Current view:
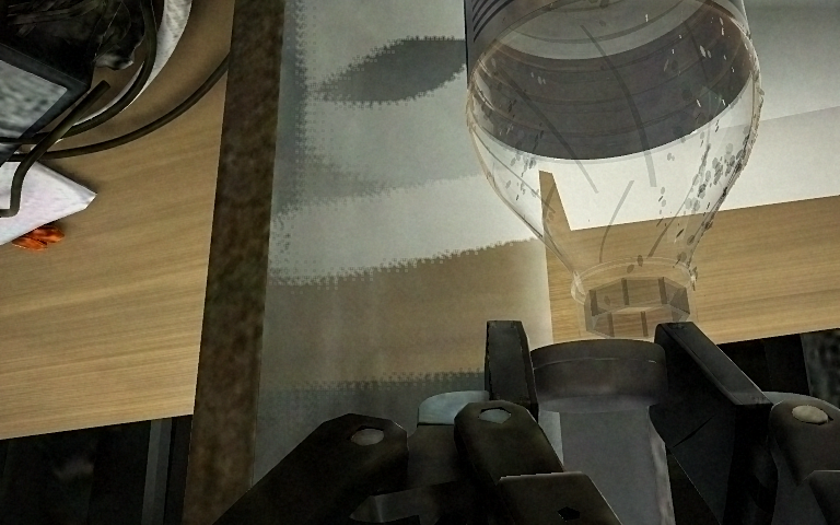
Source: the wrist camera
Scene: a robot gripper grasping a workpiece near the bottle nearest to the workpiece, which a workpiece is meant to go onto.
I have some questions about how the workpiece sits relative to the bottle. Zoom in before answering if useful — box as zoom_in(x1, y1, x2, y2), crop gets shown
zoom_in(420, 140, 760, 480)
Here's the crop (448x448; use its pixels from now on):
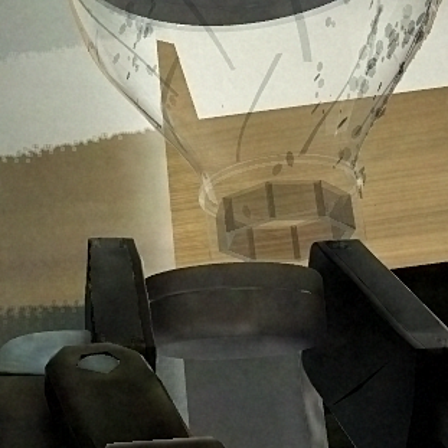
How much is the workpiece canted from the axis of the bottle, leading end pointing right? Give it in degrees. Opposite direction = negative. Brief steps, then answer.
Leading end at [227, 281]
10 mm back along its center line: [233, 351]
If it were straight, that would be at [234, 349]
The difference has a component of 1.9 px left
At about 7.2 px/mm, that's 1.9 / 7.2 = 0.3 mm
Its back end leans asin(0.3 / 10) = 2° that way, so its leading end points right
So: 2
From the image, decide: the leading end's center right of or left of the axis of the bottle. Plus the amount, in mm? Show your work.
Leading end at [227, 281], bottle at [285, 240]
Gap along the axis ≈ 10.1 mm
Pushed straight on, it lands at [220, 216]
Its miss has a component of 61.8 px left
Scale that way ≈ 6.71 px/mm
Offset = 61.8 / 6.71 = 9.2 mm
So: Left, 9.2 mm
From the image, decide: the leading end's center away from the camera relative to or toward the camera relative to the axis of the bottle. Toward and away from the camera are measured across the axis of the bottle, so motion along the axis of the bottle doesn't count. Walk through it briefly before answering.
Leading end at [227, 281], bottle at [285, 240]
Gap along the axis ≈ 10.1 mm
Pushed straight on, it lands at [220, 216]
Its miss has a component of 30.4 px toward the camera
Scale that way ≈ 2.37 px/mm
Offset = 30.4 / 2.37 = 12.8 mm
So: Toward
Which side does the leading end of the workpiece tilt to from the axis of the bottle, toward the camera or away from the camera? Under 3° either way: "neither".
Toward
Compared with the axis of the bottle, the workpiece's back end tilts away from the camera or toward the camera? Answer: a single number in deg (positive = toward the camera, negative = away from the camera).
-7
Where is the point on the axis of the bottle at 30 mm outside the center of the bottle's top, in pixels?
[311, 433]
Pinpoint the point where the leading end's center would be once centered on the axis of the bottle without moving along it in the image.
[294, 302]
